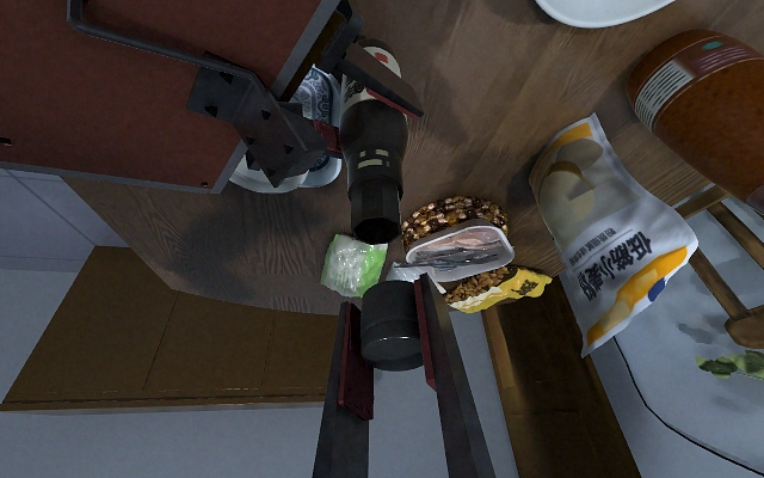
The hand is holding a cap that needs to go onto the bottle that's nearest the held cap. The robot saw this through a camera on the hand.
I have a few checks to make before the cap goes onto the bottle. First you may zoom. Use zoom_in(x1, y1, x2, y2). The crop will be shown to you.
zoom_in(300, 150, 550, 400)
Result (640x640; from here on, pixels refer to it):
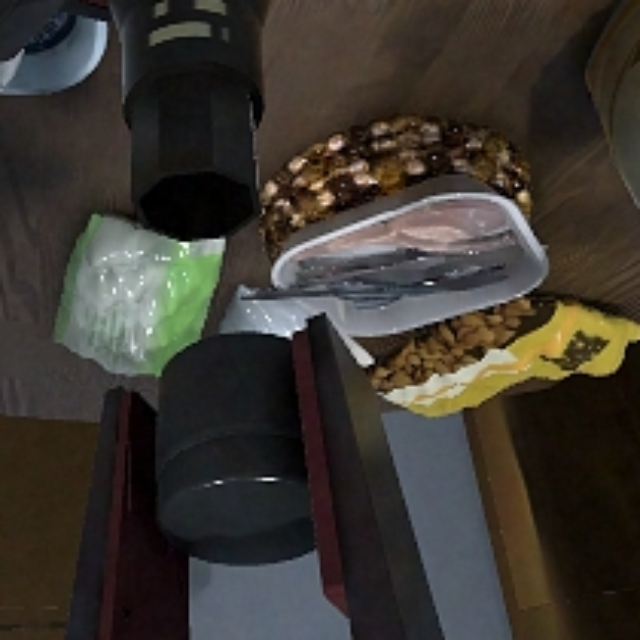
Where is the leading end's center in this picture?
(242, 386)
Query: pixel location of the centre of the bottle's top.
(197, 207)
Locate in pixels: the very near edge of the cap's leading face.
(241, 331)
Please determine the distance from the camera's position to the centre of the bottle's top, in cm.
14.1 cm
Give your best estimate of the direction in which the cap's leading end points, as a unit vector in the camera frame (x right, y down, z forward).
[-0.02, -0.67, 0.74]
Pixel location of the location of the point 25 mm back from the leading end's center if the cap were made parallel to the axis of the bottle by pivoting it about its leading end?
(252, 529)
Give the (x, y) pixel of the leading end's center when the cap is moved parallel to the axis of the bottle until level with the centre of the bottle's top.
(233, 245)
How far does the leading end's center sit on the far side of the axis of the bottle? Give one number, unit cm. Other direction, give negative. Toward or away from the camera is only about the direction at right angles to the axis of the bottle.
1.44
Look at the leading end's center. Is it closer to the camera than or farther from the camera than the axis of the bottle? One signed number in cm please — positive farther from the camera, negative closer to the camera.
1.44
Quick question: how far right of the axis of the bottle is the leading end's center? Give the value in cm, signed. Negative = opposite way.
0.68
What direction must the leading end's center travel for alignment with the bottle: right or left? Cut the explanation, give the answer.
left
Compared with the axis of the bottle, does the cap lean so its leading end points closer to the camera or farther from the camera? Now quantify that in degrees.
farther, 15 degrees
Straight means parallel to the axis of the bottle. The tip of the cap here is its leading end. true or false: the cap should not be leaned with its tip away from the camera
true
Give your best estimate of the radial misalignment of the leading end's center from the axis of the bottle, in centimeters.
1.59 cm
